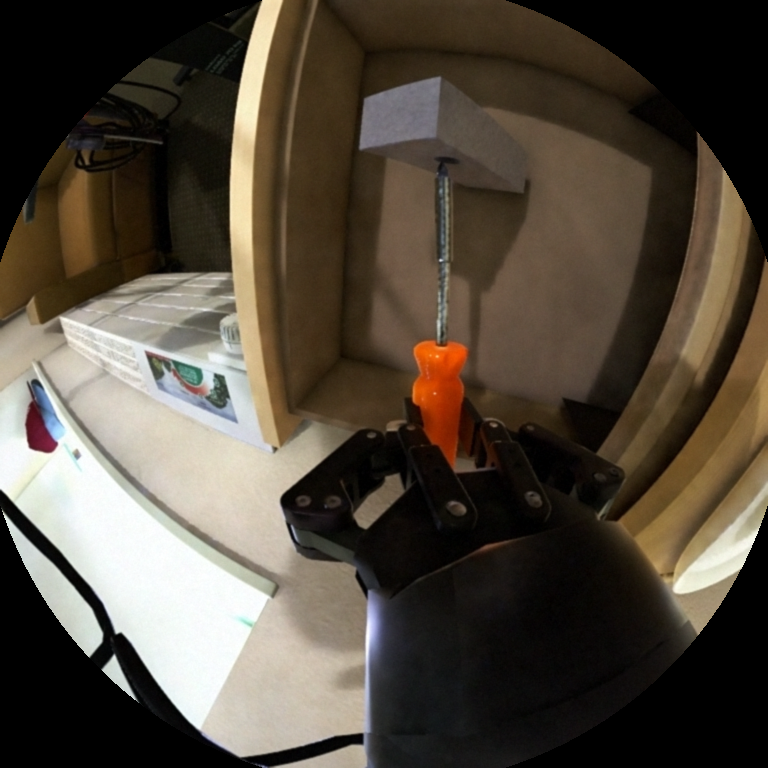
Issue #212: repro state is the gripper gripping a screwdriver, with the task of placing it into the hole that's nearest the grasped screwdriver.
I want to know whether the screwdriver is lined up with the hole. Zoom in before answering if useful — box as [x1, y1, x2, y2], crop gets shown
[390, 130, 490, 230]
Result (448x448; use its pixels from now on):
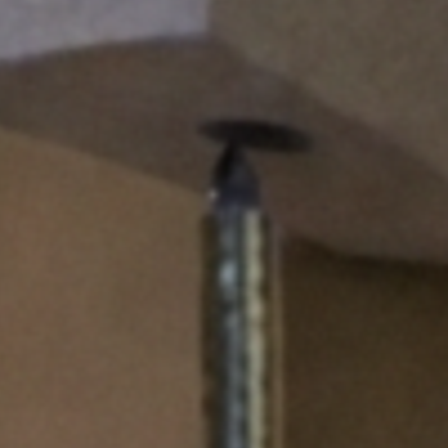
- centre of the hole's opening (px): (259, 136)
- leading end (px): (234, 141)
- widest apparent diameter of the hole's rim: 128 px
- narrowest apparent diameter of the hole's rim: 29 px
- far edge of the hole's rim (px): (257, 150)
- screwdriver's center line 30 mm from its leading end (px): (241, 363)
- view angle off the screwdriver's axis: 66°
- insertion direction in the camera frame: [0.08, -0.84, -0.54]

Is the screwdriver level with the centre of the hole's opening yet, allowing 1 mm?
yes
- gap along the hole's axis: 0.3 mm
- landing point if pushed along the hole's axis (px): (234, 139)
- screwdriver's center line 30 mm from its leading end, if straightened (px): (210, 367)

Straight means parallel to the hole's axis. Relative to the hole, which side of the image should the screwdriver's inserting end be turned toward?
Right

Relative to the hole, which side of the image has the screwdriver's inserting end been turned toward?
Left

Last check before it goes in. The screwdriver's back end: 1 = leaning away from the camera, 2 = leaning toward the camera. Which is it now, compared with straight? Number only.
2

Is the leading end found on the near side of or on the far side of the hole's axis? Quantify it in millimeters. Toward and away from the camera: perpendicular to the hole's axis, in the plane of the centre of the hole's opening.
Can't tell exactly from this view: somewhere between 2.0 mm to the near side and 8.0 mm to the far side. A closer look or another angle would help.
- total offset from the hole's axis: 4.4 mm
